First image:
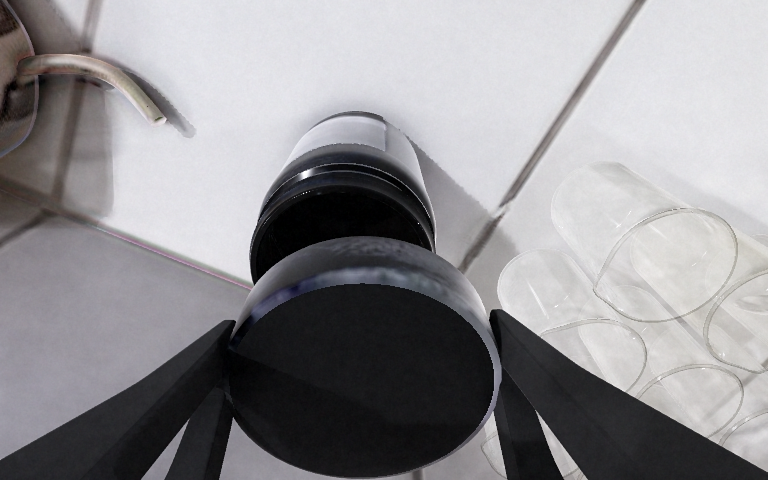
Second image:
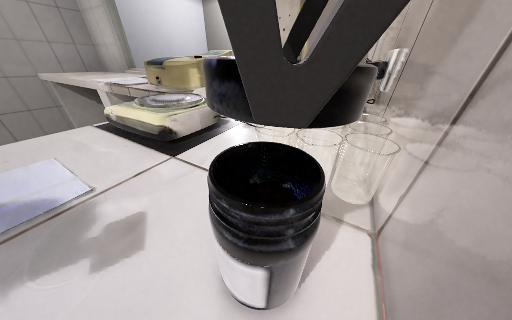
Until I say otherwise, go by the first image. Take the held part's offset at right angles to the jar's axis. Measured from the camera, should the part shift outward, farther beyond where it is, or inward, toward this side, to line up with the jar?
Inward
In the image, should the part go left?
Yes
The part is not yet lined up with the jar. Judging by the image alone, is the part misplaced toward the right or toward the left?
Toward the right
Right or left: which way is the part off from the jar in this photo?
It's off to the right.
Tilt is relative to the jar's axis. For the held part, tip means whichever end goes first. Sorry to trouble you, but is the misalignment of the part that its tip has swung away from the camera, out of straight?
No
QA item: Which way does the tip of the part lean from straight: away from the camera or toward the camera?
The tip leans 2° toward the camera.
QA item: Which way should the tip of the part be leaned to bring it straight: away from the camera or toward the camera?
The tip should be leaned 2° away from the camera.
